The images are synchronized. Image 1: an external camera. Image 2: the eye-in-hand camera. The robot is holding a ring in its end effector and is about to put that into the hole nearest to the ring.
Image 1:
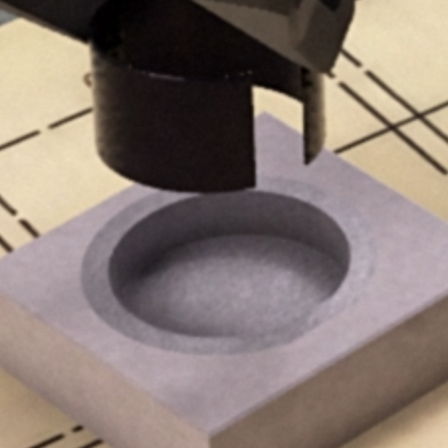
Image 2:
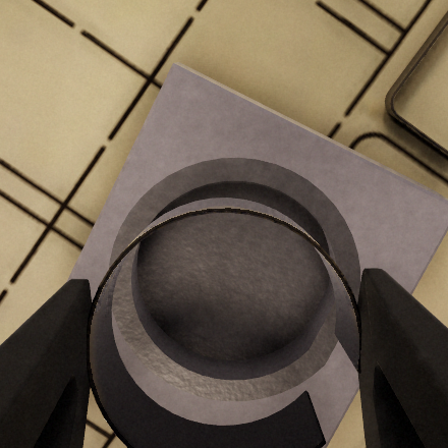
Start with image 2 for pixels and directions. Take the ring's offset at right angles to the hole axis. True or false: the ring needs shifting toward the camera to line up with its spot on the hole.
False
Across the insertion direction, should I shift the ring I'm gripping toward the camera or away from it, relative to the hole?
I should shift it away from the camera.
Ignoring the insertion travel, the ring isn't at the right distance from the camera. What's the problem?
It's too close to the camera.
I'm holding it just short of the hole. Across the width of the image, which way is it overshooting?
To the left.
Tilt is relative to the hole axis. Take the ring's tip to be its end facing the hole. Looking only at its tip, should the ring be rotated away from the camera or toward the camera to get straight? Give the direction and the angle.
Toward the camera, 7.2°
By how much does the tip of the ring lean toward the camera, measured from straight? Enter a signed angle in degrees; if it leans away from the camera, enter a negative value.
-7.2°
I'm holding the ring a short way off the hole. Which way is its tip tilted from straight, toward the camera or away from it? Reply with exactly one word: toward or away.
away
